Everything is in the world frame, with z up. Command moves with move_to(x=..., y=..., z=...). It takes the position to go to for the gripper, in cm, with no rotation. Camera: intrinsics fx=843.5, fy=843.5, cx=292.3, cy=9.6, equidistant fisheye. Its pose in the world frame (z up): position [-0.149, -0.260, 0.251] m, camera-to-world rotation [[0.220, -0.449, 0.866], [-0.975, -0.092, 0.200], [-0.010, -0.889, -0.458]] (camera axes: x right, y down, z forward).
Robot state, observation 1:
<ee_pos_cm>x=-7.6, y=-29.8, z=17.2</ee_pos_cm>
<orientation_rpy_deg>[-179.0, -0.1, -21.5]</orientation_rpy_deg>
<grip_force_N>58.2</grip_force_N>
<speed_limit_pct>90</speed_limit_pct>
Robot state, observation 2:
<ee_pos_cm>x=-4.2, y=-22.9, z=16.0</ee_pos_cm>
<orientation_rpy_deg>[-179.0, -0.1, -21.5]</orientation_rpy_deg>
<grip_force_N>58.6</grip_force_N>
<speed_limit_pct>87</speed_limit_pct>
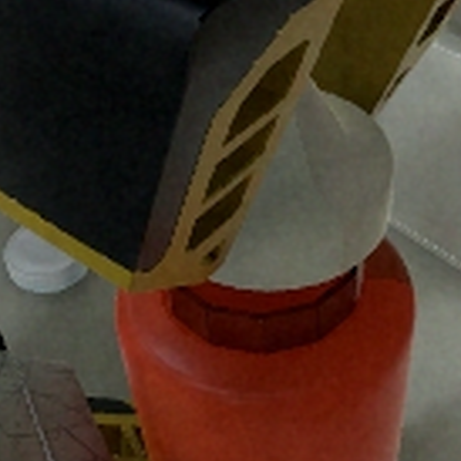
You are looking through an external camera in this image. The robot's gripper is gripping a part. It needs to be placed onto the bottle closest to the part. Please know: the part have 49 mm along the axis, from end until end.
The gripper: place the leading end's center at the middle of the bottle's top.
move_to(x=-4.7, y=-22.8, z=15.7)
